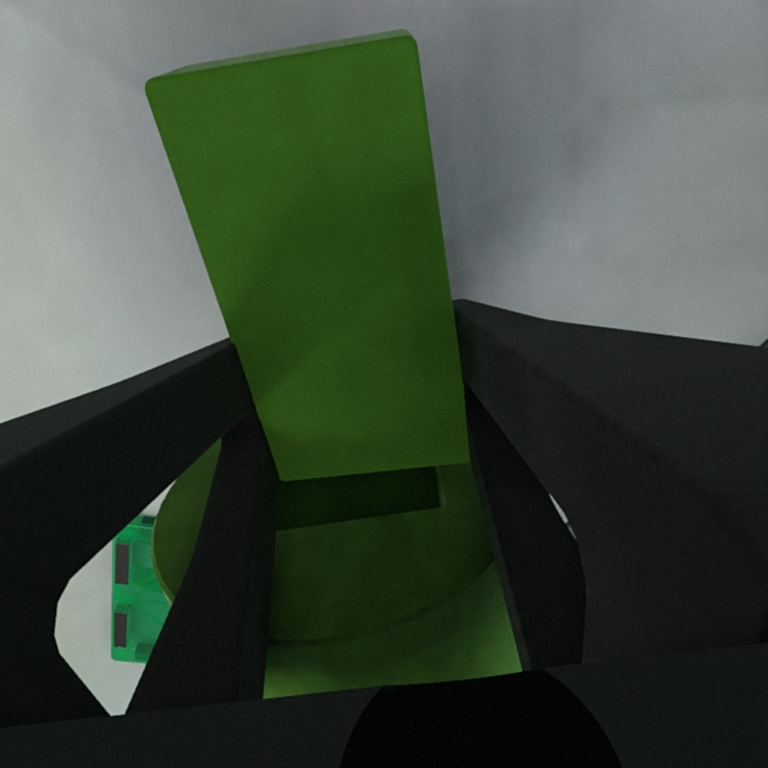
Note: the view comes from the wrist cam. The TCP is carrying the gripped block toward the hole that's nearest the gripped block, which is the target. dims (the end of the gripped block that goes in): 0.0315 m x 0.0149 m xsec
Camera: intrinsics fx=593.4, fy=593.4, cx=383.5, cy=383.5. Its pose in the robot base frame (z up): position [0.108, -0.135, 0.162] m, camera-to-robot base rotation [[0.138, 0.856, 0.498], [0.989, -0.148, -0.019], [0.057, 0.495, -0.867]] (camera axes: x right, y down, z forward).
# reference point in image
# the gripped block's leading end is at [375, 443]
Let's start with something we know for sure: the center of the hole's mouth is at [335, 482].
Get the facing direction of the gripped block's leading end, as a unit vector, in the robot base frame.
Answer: [1.00, 0.00, -0.06]
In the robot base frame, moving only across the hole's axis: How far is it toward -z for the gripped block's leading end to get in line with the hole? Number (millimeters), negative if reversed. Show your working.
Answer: Move to the right ≈ -8.1 mm, along [0.00, 0.99, -0.11]
Move away from the viewer ≈ 3.4 mm, along [0.00, -0.11, -0.99]
z: -8.1 × -0.11 + 3.4 × -0.99 = -2.5 mm
So: 2.5
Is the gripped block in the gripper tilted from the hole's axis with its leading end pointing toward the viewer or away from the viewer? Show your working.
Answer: If it were straight, the gripped block would be seen about 55° from end-on
It's seen about 51° from end-on
Its rear end leans 55 - 51 = 4° toward the viewer, so its leading end points away from the viewer
So: away
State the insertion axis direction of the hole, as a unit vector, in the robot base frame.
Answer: [1.00, 0.00, 0.00]
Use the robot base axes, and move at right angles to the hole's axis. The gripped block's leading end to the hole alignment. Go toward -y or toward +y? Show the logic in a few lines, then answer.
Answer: Move to the right ≈ -8.1 mm, along [0.00, 0.99, -0.11]
Move away from the viewer ≈ 3.4 mm, along [0.00, -0.11, -0.99]
y: -8.1 × 0.99 + 3.4 × -0.11 = -8.4 mm
So: -y
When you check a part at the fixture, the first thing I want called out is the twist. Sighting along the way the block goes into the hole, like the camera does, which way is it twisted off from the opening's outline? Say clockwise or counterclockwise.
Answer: clockwise
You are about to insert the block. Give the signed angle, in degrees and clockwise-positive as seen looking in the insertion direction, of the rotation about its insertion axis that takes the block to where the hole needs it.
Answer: -3°
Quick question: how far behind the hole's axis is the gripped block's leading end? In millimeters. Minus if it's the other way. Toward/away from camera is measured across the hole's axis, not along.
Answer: -3.4
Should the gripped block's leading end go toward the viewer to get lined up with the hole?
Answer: no
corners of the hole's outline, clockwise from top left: [241, 462], [431, 434], [447, 506], [222, 539]
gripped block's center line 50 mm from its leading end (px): [318, 123]
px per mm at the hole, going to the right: 5.7
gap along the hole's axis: 8.8 mm
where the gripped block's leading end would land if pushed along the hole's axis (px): [382, 484]
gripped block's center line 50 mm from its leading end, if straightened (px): [317, 120]
